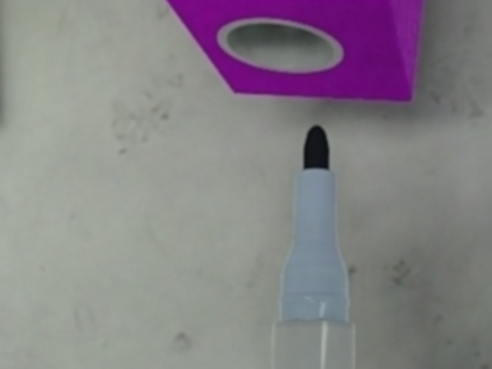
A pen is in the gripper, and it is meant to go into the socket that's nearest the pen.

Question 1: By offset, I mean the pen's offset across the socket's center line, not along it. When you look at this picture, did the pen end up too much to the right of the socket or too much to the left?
right
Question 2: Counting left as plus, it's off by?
-6.8 mm
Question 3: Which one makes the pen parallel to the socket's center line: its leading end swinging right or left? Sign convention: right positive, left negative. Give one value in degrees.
6
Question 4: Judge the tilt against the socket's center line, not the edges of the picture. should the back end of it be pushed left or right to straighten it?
left
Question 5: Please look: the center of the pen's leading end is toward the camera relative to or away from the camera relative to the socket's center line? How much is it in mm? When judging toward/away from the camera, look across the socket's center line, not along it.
away, 7.8 mm
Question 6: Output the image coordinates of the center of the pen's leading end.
(316, 125)
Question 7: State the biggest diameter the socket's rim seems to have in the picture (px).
109 px
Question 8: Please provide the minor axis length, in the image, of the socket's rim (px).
43 px
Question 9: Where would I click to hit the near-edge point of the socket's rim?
(281, 24)
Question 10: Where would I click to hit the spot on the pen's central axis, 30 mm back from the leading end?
(313, 317)
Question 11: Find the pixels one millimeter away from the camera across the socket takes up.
2.7
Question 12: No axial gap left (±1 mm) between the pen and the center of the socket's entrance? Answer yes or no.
no
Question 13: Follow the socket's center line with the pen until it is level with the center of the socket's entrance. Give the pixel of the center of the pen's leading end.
(322, 73)
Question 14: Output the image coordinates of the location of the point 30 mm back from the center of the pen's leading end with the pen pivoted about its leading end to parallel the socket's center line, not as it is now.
(295, 316)
